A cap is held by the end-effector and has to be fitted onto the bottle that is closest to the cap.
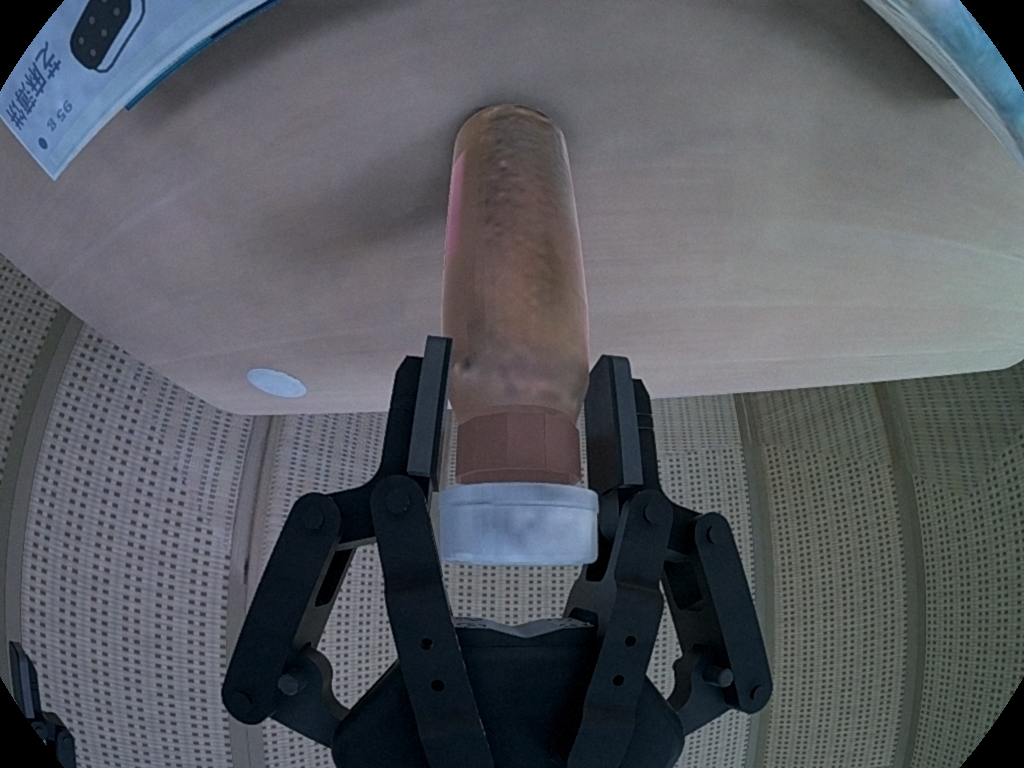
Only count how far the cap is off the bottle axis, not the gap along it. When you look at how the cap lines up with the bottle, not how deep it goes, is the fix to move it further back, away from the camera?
Yes

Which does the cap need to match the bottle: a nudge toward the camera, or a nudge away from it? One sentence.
It needs a nudge away from the camera.
